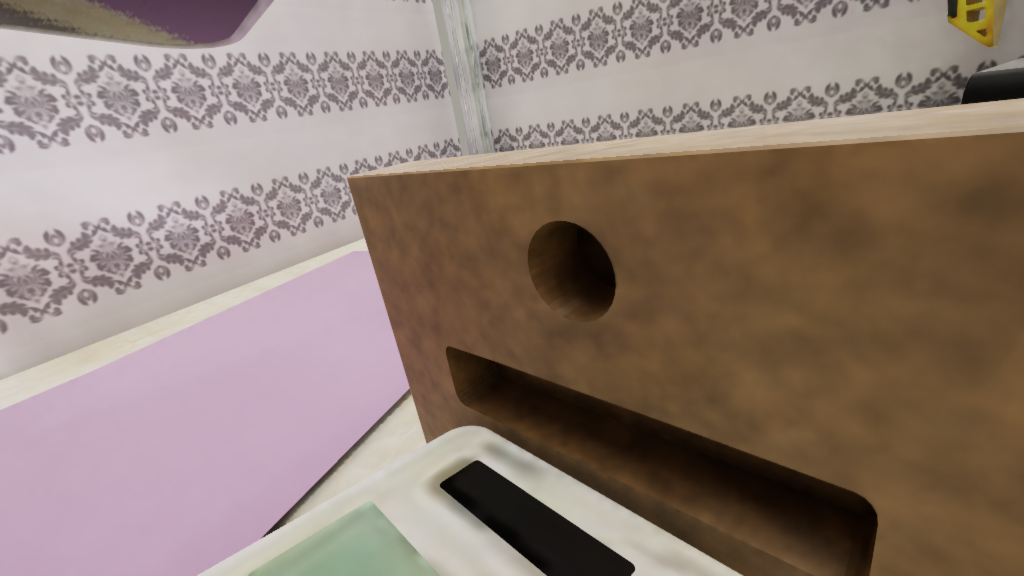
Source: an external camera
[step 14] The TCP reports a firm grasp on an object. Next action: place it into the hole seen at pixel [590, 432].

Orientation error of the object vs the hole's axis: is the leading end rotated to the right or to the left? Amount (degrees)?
6 deg right
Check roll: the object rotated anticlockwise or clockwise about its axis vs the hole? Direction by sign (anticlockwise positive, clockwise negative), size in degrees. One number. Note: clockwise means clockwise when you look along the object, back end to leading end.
+2
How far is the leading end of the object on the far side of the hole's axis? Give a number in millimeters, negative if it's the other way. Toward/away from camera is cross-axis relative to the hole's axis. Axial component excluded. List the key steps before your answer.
Leading end at (599, 511), hole at (590, 432)
Gap along the axis ≈ 4.0 mm
Pushed straight in, it lands at (611, 497)
Its miss has a component of 30.7 px further from the camera
Scale that way ≈ 2.99 px/mm
Offset = 30.7 / 2.99 = 10.3 mm
Answer: +10.3
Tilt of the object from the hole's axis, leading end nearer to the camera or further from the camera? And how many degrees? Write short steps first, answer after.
Leading end at (599, 511)
10 mm back along its center line: (564, 544)
If it were straight, that would be at (568, 550)
The difference has a component of 1.1 px nearer to the camera
At about 2.56 px/mm, that's 1.1 / 2.56 = 0.4 mm
Its back end leans asin(0.4 / 10) = 2° that way, so its leading end points further from the camera
Answer: 2 deg further
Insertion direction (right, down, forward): [0.68, -0.37, 0.63]
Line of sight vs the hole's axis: 54 deg
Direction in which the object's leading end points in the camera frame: [0.74, -0.28, 0.62]
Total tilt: 7 deg
